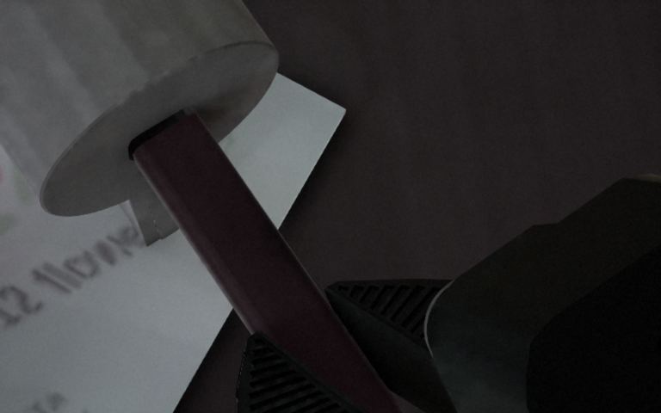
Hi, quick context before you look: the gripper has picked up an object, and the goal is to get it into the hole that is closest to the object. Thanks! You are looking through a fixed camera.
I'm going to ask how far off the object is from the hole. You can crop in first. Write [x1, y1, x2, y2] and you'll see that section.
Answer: [0, 0, 380, 380]
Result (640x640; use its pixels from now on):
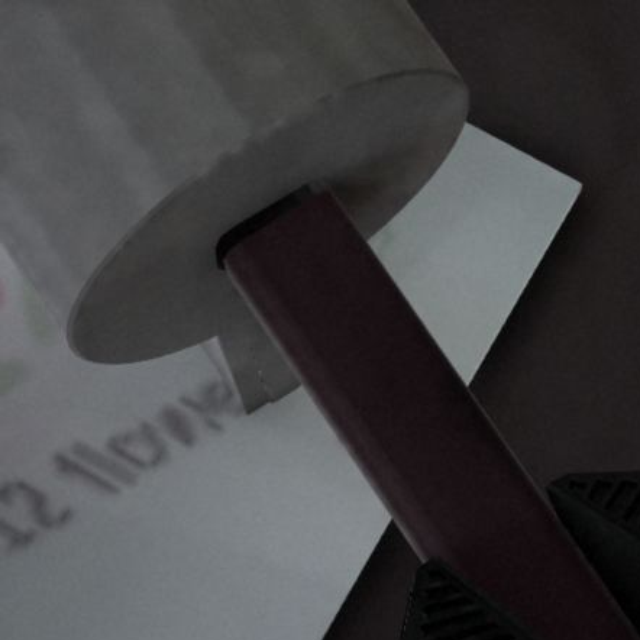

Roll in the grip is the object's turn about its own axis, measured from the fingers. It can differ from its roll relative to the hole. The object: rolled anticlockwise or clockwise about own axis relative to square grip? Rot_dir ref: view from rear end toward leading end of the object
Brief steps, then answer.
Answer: Across its leading end, its midline runs from (225, 268) to (333, 200)
Square in the fingers, that would run from (225, 265) to (333, 203)
So it's rolled about 8° anticlockwise
Answer: Anticlockwise

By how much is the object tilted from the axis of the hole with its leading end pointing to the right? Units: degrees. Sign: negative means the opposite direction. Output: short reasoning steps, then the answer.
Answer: Leading end at (279, 234)
50 mm back along its center line: (451, 484)
If it were straight, that would be at (450, 483)
The difference has a component of 0.0 px to the right
At about 6.36 px/mm, that's 0.0 / 6.36 = 0.0 mm
Its rear end leans asin(0.0 / 50) = 0° that way
Answer: 0

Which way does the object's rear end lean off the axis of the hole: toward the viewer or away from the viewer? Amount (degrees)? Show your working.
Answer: Leading end at (279, 234)
50 mm back along its center line: (451, 484)
If it were straight, that would be at (450, 483)
The difference has a component of 1.9 px away from the viewer
At about 1.42 px/mm, that's 1.9 / 1.42 = 1.3 mm
Its rear end leans asin(1.3 / 50) = 1° that way, so its leading end points toward the viewer
Answer: 1 degree away

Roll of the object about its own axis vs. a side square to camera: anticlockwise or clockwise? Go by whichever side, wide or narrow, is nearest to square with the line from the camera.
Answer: Clockwise

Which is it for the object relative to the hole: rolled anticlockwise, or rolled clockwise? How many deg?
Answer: 5 degrees anticlockwise

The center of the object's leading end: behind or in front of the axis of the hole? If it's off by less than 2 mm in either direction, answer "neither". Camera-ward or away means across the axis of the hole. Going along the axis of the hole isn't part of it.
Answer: neither

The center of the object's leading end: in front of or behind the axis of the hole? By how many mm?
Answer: 0.6 mm in front

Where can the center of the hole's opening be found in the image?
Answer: (274, 223)

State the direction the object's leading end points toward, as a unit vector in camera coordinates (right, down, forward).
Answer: [-0.56, -0.80, 0.21]

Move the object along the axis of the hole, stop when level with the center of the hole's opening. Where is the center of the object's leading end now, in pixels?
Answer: (272, 223)
